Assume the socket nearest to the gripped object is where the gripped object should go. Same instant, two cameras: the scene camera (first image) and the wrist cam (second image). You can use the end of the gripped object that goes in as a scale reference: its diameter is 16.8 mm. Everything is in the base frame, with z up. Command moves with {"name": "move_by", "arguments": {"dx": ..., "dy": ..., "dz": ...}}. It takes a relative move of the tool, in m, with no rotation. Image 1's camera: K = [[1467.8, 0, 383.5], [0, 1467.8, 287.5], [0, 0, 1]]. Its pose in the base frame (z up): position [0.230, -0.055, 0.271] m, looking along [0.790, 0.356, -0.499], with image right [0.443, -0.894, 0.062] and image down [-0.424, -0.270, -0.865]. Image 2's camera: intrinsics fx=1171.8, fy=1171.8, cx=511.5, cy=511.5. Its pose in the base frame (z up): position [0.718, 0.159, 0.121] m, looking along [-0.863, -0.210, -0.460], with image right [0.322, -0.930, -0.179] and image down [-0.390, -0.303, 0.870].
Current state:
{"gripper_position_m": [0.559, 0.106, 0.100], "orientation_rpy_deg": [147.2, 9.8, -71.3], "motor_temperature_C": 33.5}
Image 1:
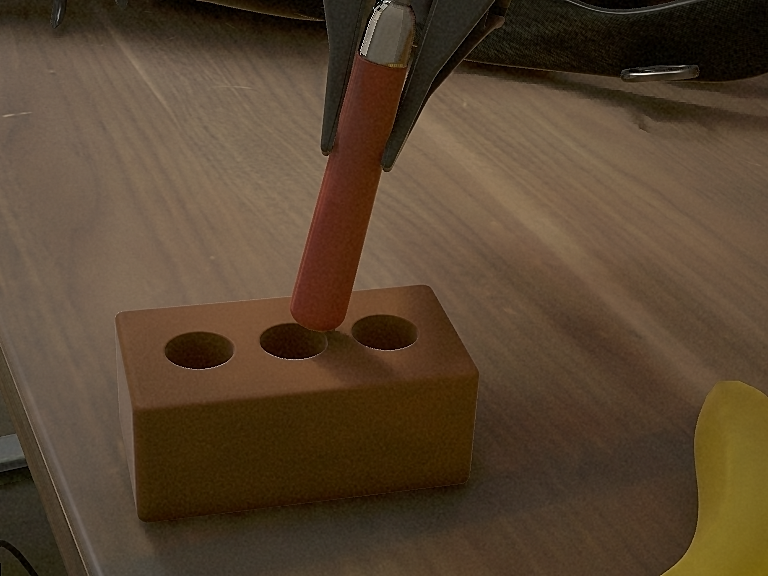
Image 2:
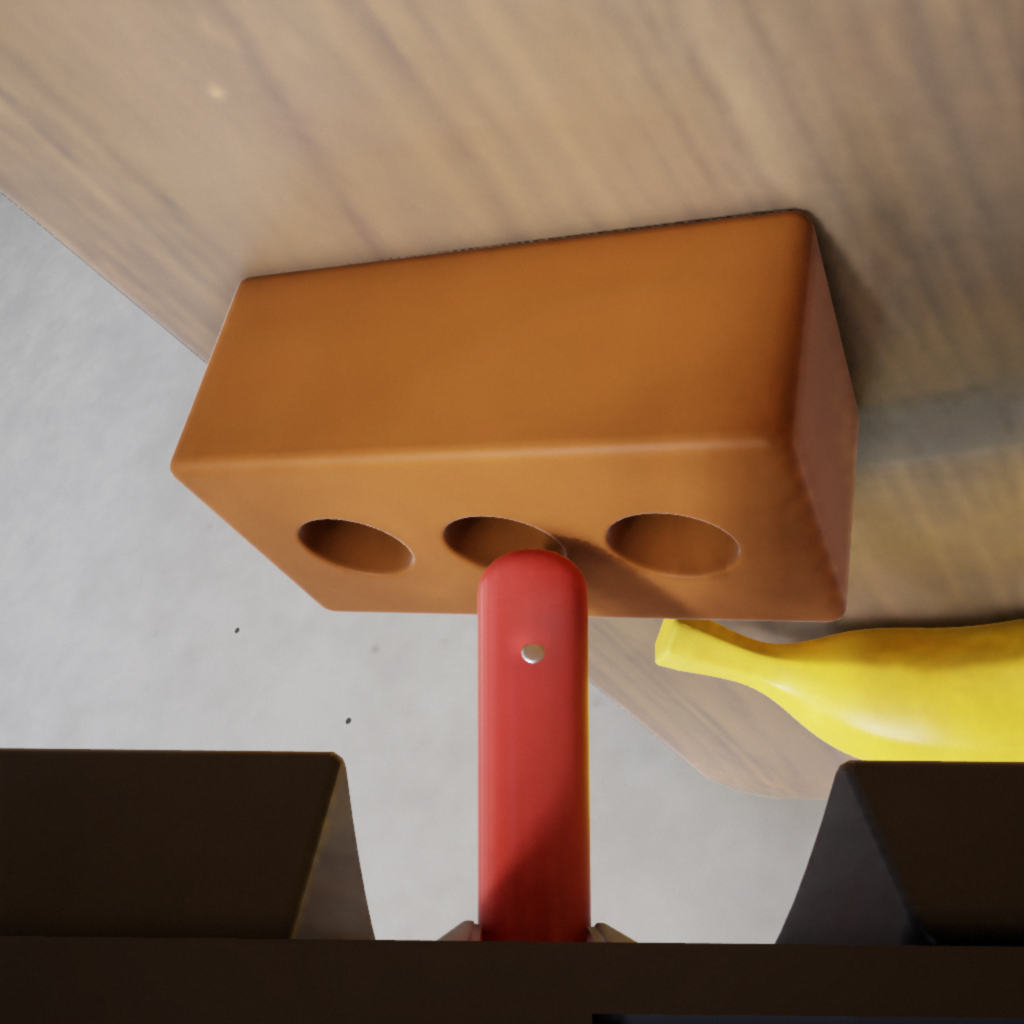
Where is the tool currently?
[0.559, 0.106, 0.100]
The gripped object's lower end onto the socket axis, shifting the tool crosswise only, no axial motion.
{"name": "move_by", "arguments": {"dx": -0.006, "dy": 0.003, "dz": 0.000}}
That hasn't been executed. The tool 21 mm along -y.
{"name": "move_by", "arguments": {"dx": 0.000, "dy": -0.021, "dz": 0.000}}
